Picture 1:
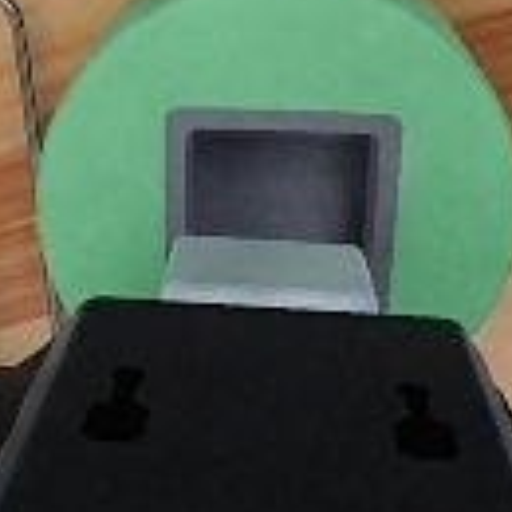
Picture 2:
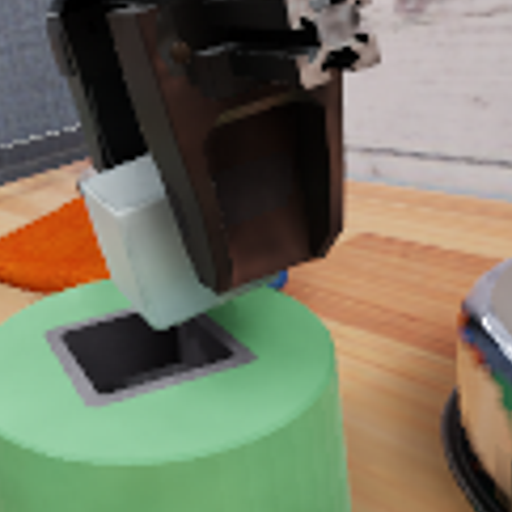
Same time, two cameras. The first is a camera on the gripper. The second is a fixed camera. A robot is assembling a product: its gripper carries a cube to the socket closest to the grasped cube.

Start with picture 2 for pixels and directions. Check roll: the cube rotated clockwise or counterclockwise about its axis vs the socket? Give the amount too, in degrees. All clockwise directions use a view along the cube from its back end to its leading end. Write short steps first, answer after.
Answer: Across its leading end, its midline runs from [132, 308] to [249, 257]
Matched to the socket, that would run from [133, 308] to [248, 256]
So it's rolled about 2° clockwise
So: 2° clockwise

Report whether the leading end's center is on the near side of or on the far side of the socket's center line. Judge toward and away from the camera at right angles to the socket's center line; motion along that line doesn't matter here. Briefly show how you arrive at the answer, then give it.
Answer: Picture 2: leading end at [191, 282], socket at [141, 344]
Picture 1: leading end at [263, 327], socket at [279, 220]
Let g be the gap along the axis, d the offset away from picture 2's camera, and s the offset to the right in picture 2
s ≈ 11.1 mm
In picture 2 it looks 10.1 mm out along the axis: 0.88 g + 0.47 d - 0.02 s = 10.1
In picture 1 it looks -2.4 mm across the axis (right is positive): 0.92 d - 0.39 s = -2.4
Solving: g = 10.6 mm, d = 2.1 mm
So: Far side

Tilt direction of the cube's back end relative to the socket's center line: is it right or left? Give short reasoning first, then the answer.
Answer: Leading end at [191, 282]
20 mm back along its center line: [161, 187]
If it were straight, that would be at [178, 181]
The difference has a component of 17.7 px left
At about 5.54 px/mm, that's 17.7 / 5.54 = 3.2 mm
Its back end leans asin(3.2 / 20) = 9° that way, so its leading end points right
So: Left
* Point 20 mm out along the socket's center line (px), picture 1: [280, 284]
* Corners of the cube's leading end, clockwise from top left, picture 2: [111, 284], [219, 237], [285, 280], [157, 337]
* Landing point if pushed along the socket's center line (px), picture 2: [198, 333]
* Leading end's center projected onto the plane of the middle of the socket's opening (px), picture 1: [263, 291]
